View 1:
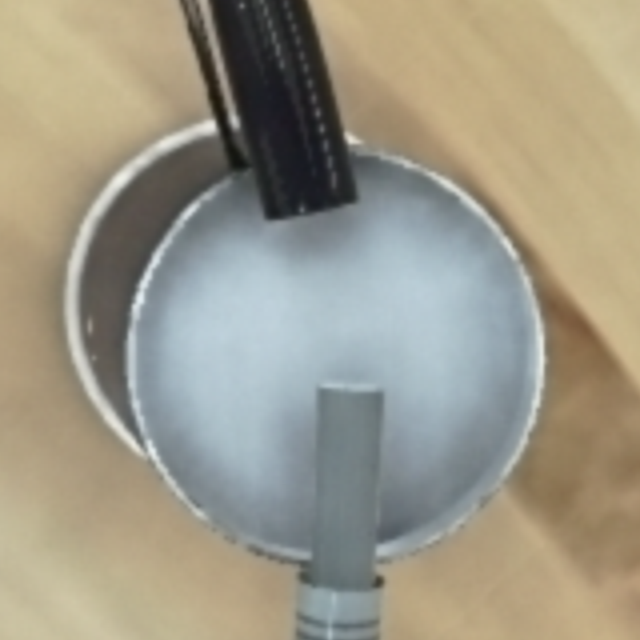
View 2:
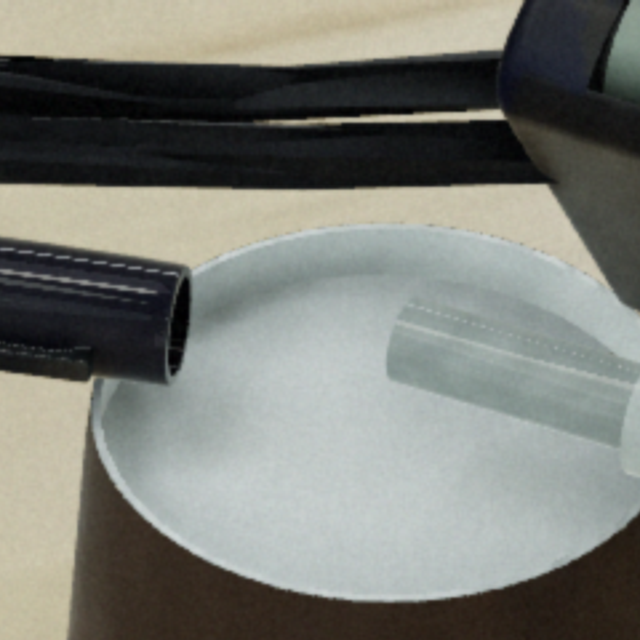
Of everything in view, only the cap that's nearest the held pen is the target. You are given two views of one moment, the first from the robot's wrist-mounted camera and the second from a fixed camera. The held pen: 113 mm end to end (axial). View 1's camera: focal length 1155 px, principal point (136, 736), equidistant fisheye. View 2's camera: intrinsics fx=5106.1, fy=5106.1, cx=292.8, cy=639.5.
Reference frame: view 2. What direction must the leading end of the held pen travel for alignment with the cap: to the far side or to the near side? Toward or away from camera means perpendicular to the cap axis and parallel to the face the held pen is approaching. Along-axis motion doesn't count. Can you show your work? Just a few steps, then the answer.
View 2: leading end at (405, 339), cap at (179, 326)
View 1: leading end at (351, 386), cap at (313, 211)
Let g be the gap along the axis, d the offset away from view 2's camera, and s the offset downward in view 2
s ≈ -1.9 mm
In view 2 it looks 22.8 mm out along the axis: 0.98 g + 0.17 d = 22.8
In view 1 it looks -0.3 mm across the axis (right is positive): 0.65 d - 0.76 s = -0.3
Solving: g = 23.7 mm, d = -2.7 mm
=> far side
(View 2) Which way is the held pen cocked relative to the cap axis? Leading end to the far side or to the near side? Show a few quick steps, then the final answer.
If it were straight, the held pen would be seen about 83° from end-on
It's seen about 70° from end-on
Its rear end leans 83 - 70 = 13° to the near side, so its leading end points to the far side
=> far side
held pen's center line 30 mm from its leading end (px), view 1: (340, 602)
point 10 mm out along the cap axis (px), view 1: (330, 284)
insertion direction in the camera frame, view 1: [-0.26, -0.87, -0.43]
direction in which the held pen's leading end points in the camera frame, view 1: [0.00, -0.92, -0.40]
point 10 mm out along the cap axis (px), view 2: (275, 340)
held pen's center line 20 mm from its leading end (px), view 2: (585, 393)
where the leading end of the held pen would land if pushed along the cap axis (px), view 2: (177, 306)
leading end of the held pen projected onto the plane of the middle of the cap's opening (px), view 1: (310, 213)
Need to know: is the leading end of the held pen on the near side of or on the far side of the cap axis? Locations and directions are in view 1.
near side
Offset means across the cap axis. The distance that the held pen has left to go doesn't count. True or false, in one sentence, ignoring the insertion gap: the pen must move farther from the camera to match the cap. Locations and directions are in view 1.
True, it must move farther from the camera.
